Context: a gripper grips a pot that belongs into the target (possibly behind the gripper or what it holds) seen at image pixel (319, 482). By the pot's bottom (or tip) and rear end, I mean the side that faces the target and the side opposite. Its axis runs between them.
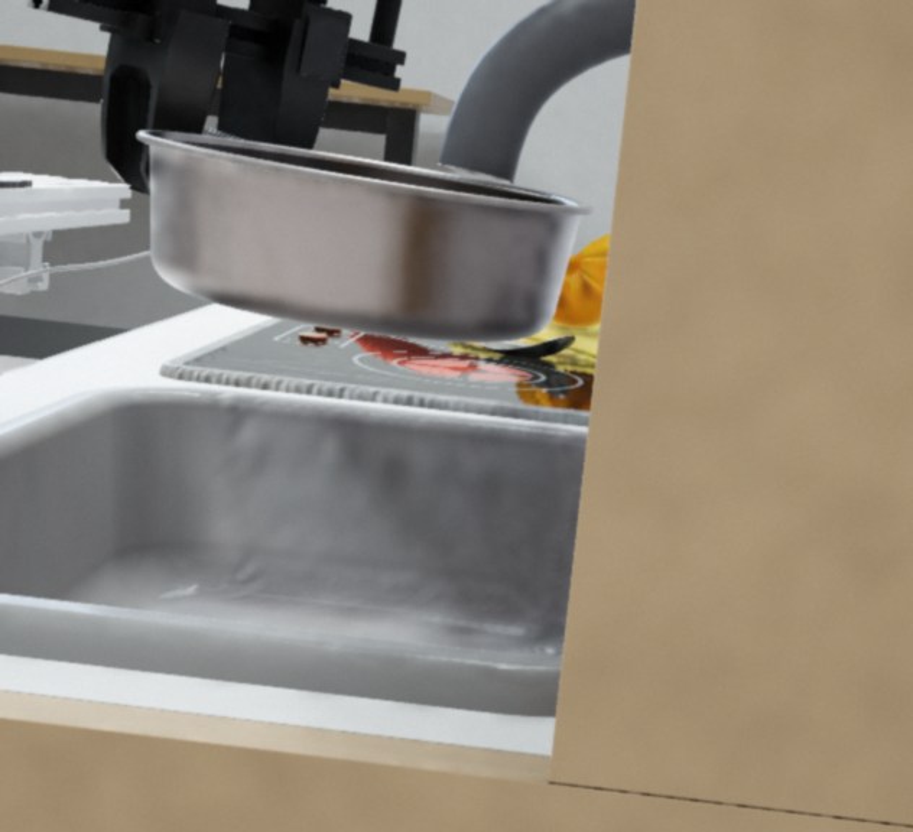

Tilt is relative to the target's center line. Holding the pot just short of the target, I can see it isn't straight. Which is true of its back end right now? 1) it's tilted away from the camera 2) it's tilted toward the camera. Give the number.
2
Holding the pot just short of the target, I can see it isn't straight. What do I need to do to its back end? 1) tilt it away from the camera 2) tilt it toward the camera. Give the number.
1
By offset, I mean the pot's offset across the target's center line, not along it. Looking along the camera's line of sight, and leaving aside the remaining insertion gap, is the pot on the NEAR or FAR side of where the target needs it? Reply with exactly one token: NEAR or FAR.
NEAR
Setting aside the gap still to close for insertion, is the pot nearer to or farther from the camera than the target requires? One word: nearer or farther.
nearer
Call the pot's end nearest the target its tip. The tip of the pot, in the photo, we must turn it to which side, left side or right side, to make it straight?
right
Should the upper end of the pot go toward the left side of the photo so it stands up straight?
Yes
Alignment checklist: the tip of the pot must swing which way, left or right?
right
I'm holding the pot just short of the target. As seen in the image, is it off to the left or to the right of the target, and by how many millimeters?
To the right, 3.9 mm
